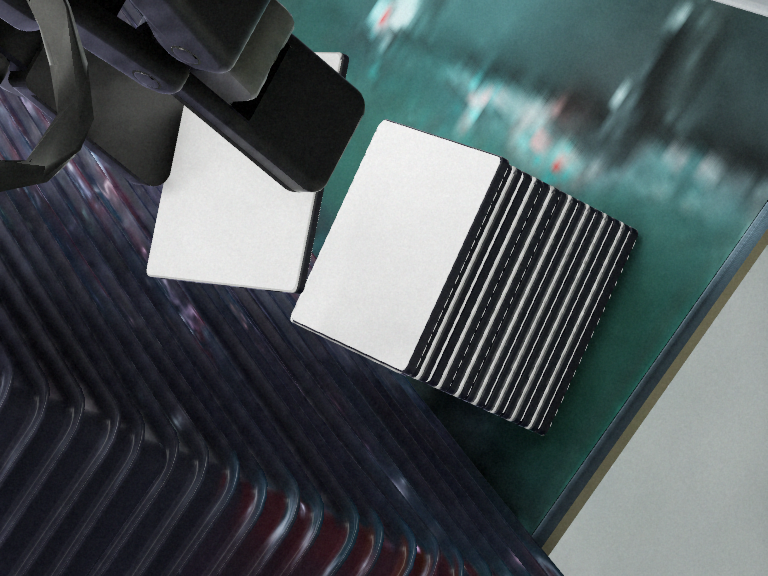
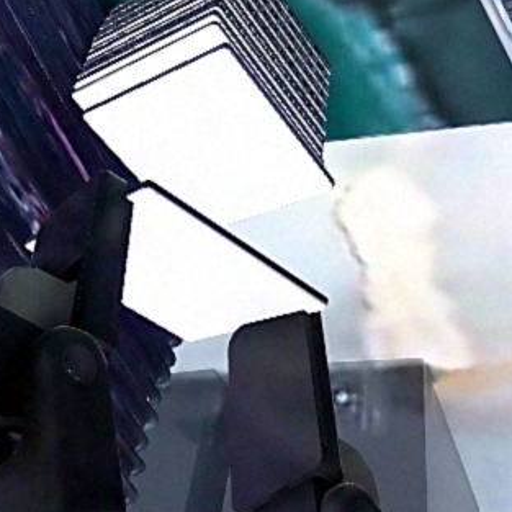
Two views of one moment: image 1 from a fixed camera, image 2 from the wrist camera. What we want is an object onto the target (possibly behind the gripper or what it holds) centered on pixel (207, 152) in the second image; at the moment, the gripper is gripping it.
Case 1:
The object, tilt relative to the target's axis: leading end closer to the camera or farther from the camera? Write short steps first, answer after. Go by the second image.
Leading end at (173, 266)
10 mm back along its center line: (160, 312)
If it were straight, that would be at (161, 306)
The difference has a component of 6.3 px farther from the camera
At about 3.0 px/mm, that's 6.3 / 3.0 = 2.1 mm
Its rear end leans asin(2.1 / 10) = 12° that way, so its leading end points closer to the camera
Final answer: closer
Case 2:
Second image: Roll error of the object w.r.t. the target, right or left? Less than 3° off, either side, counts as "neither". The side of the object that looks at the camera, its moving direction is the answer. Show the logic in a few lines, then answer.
Across its leading end, its midline runs from (82, 209) to (255, 317)
Matched to the target, that would run from (95, 205) to (240, 319)
So it's rolled about 10° left
Final answer: left
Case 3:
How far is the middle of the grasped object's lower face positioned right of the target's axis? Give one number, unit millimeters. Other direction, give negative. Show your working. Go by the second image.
Leading end at (173, 266), target at (207, 152)
Gap along the axis ≈ 35.5 mm
Pushed straight on, it lands at (208, 152)
Its miss has a component of 1.7 px right
Scale that way ≈ 4.06 px/mm
Offset = 1.7 / 4.06 = 0.4 mm
Final answer: 0.4
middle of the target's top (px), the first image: (392, 240)
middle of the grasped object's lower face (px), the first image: (249, 169)
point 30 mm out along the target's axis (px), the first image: (271, 182)
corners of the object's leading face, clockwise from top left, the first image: (198, 52), (351, 54), (304, 295), (153, 277)
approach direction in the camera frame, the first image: [0.77, 0.36, 0.52]
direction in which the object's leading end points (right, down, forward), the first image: [0.75, 0.19, 0.64]
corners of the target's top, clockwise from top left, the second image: (78, 115), (226, 44), (337, 189), (191, 239)
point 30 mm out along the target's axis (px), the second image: (177, 246)
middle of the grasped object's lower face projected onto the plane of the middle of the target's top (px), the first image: (393, 239)
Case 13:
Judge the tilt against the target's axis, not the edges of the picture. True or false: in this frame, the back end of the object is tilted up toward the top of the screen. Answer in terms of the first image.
False
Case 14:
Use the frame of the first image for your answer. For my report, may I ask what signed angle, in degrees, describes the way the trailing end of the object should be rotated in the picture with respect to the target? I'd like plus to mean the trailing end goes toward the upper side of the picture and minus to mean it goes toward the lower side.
+8°
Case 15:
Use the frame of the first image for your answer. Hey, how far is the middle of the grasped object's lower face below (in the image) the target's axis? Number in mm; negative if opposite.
-0.4
